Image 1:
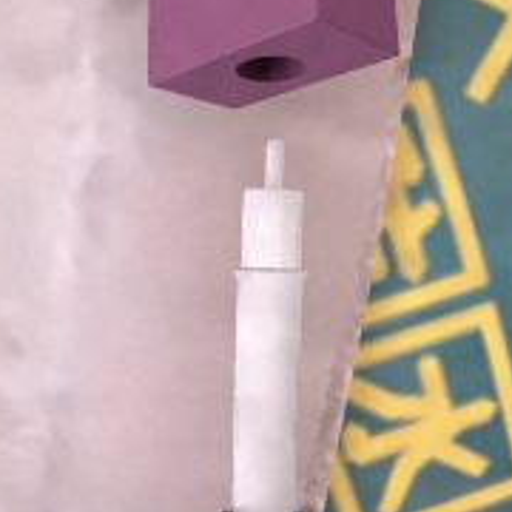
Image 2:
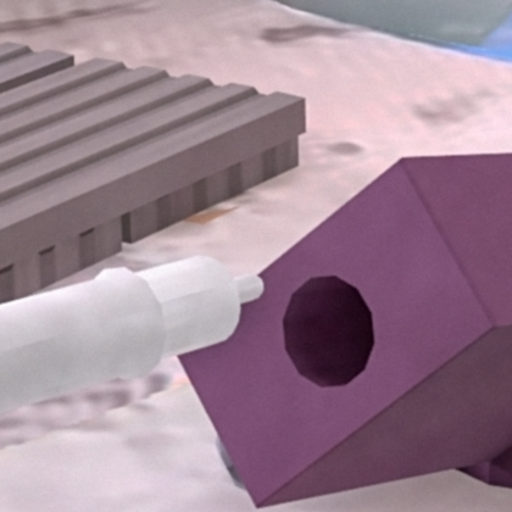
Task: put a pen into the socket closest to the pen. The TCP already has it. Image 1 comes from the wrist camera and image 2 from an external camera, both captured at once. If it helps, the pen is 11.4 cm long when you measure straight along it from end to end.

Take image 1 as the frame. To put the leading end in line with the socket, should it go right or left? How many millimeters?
0.2 mm left
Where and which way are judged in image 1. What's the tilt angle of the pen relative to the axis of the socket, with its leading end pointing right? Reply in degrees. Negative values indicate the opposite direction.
+4
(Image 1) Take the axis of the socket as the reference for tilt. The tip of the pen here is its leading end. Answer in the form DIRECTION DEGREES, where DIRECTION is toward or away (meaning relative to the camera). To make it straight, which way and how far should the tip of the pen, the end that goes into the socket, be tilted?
away 8
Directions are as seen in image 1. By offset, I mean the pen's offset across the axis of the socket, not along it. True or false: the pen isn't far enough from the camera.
True
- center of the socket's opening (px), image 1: (271, 69)
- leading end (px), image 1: (275, 139)
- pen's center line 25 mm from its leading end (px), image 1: (270, 295)
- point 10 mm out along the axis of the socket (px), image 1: (273, 124)
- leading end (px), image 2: (259, 284)
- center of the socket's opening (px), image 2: (328, 331)
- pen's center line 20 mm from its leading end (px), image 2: (131, 320)
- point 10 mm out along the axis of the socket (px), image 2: (275, 338)
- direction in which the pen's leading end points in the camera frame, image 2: [0.65, -0.12, 0.75]
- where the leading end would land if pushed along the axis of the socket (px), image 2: (335, 277)
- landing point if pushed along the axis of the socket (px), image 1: (272, 56)
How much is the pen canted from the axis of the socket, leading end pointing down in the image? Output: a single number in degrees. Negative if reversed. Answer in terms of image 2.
-7
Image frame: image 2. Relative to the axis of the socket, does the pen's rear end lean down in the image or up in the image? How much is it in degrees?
7° down
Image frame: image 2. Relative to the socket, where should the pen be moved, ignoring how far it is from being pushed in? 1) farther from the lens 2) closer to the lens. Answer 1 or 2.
1
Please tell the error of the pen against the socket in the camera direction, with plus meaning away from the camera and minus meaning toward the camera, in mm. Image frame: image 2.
-1.8 mm
